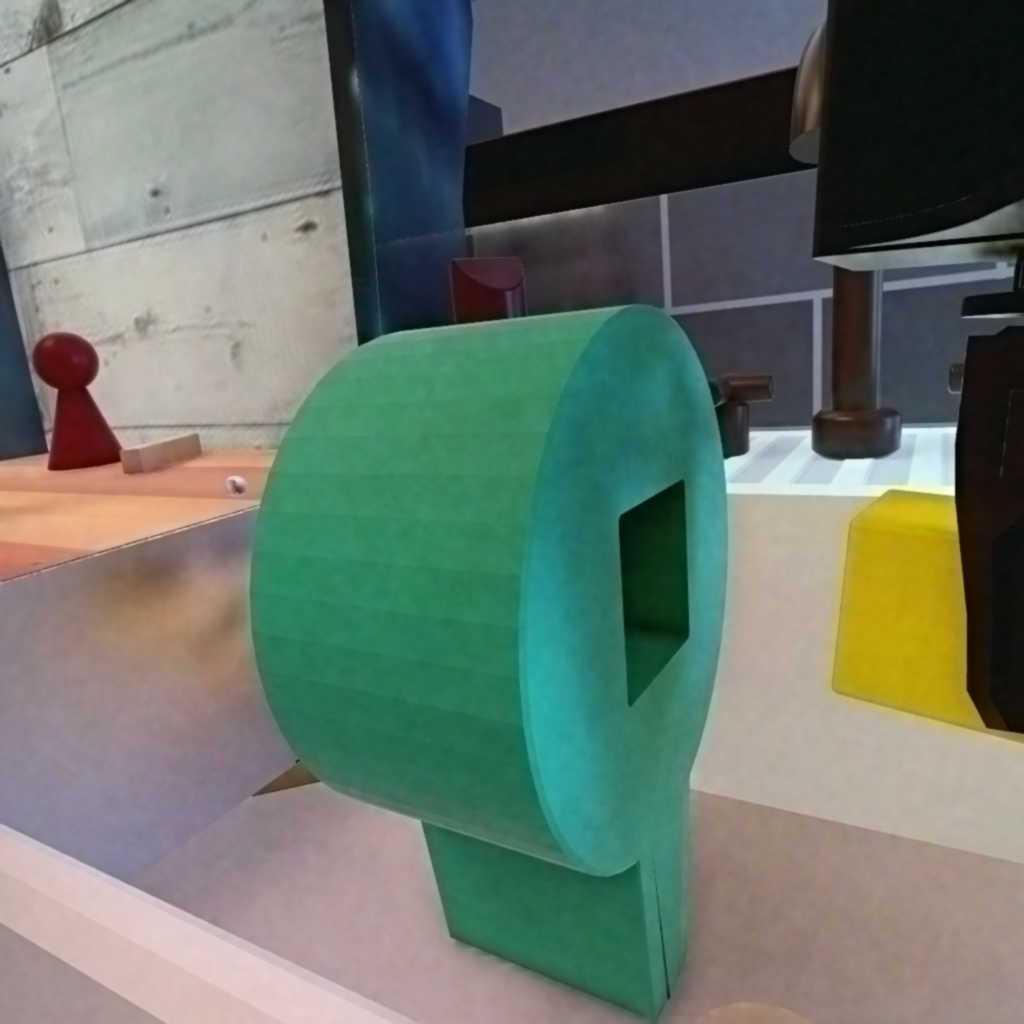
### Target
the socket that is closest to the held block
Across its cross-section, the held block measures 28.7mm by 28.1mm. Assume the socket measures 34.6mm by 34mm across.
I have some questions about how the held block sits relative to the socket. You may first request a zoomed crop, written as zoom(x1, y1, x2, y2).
zoom(360, 350, 960, 950)
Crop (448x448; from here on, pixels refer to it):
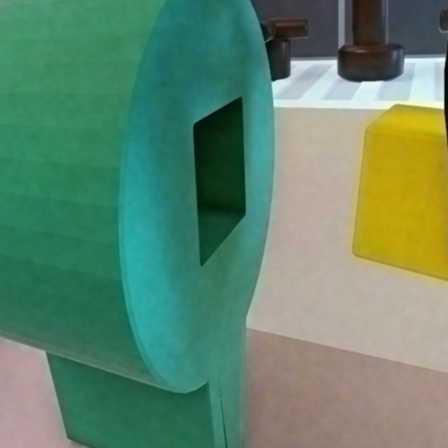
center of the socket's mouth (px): (223, 175)
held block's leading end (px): (373, 174)
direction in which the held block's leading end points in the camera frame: [-0.80, -0.14, 0.58]
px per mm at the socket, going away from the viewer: 1.3
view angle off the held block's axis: 80 degrees
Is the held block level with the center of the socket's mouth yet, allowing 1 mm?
no
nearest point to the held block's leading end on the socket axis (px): (371, 188)
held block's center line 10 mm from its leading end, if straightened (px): (424, 178)
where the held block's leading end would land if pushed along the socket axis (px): (227, 163)
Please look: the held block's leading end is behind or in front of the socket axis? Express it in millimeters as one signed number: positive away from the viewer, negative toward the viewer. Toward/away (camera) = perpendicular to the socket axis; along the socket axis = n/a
2.4
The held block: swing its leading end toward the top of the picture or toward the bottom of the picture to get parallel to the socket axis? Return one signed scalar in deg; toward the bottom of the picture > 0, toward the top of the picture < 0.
6
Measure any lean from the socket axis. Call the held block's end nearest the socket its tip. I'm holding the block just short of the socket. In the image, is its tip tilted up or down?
Up
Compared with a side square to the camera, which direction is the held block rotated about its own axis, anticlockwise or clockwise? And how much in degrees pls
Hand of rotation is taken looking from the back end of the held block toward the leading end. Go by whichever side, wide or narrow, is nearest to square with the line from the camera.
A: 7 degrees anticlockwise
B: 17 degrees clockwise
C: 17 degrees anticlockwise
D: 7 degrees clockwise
C
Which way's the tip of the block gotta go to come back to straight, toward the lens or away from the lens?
Toward
